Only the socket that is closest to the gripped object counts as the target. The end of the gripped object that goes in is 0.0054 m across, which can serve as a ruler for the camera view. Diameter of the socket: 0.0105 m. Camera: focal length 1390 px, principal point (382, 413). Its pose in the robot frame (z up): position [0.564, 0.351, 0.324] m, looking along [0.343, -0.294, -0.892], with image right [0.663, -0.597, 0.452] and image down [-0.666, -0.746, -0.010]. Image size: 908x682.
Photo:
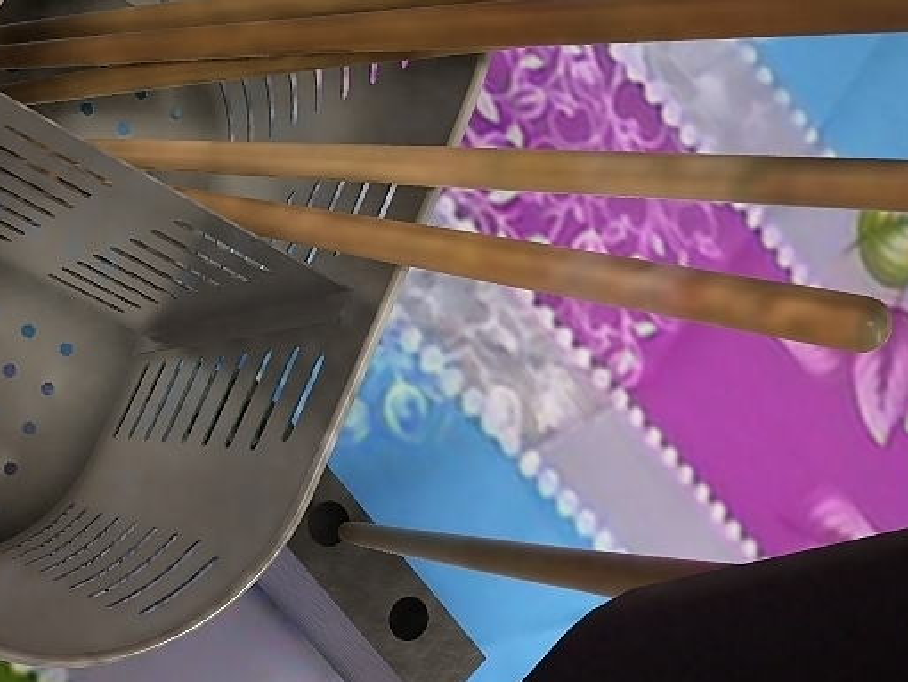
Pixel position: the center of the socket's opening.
(328, 523)

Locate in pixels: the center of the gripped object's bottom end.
(344, 531)

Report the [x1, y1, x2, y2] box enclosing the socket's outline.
[307, 500, 349, 546]

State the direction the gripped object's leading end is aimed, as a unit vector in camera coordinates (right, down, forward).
[-0.31, 0.04, 0.95]

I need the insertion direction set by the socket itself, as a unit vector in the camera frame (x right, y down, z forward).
[-0.45, 0.01, 0.89]

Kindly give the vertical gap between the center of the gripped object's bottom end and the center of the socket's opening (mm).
2.5

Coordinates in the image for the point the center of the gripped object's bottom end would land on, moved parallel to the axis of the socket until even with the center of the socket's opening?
(339, 530)

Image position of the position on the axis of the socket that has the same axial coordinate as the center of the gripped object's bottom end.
(333, 524)

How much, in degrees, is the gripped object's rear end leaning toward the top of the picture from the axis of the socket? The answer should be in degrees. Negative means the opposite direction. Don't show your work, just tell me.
0

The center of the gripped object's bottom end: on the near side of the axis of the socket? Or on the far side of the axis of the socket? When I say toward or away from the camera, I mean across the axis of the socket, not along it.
far side

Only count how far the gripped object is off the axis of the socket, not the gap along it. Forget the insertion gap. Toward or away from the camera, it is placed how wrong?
Too far away from the camera

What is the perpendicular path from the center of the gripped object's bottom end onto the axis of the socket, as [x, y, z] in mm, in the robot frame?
[-1.0, 3.1, 0.0]

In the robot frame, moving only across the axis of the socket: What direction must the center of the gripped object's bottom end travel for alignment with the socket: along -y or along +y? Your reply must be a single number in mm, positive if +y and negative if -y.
3.1

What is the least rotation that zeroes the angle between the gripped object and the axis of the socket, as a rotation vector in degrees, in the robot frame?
[7, 5, 0]

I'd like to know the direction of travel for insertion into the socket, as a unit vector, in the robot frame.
[0.00, 0.00, -1.00]

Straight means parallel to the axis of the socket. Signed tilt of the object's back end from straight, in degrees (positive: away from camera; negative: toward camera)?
-9°

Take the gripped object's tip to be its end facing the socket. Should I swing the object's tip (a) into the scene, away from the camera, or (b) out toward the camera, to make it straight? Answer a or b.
b
